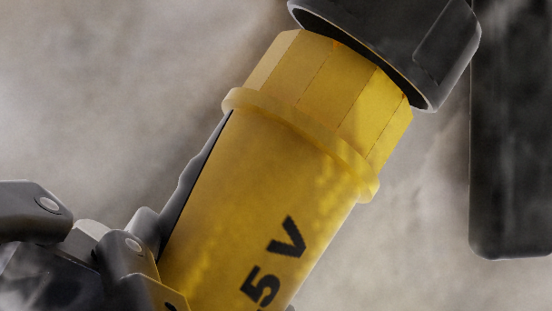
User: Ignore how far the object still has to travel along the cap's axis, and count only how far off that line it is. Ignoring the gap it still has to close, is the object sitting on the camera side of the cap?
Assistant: No
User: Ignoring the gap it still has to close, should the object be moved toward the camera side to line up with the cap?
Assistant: Yes
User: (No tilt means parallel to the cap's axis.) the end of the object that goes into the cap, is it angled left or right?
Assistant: left
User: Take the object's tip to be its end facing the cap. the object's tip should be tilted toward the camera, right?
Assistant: yes
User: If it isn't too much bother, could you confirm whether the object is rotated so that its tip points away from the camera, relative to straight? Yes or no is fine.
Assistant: Yes
